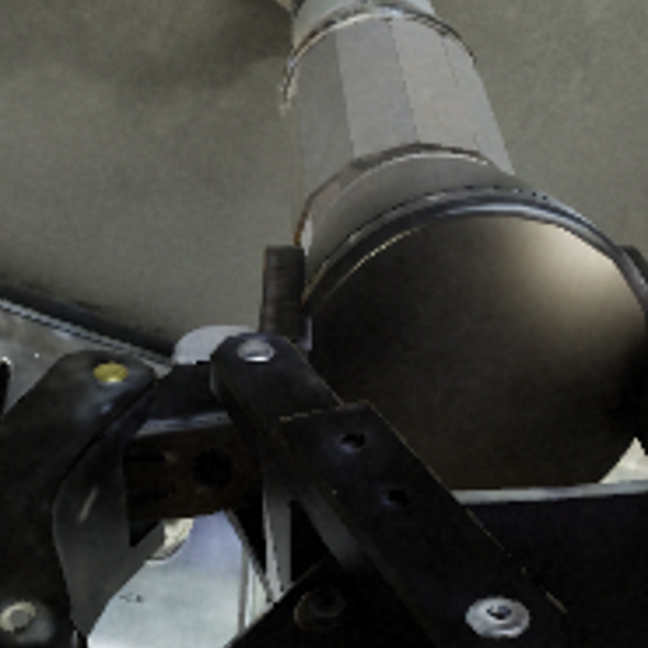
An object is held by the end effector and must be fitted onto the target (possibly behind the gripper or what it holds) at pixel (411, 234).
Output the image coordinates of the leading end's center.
(430, 273)
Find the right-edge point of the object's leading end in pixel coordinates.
(550, 243)
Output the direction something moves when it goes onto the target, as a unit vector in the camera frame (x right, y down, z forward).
[-0.06, -0.58, 0.81]
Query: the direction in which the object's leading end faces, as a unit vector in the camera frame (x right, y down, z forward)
[0.00, -0.17, 0.99]
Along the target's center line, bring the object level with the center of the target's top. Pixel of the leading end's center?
(421, 231)
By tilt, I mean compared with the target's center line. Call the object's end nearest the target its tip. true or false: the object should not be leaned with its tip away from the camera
true
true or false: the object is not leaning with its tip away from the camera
false
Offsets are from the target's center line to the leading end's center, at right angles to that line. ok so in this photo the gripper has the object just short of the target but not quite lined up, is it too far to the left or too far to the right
too far to the right
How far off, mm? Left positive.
-2 mm
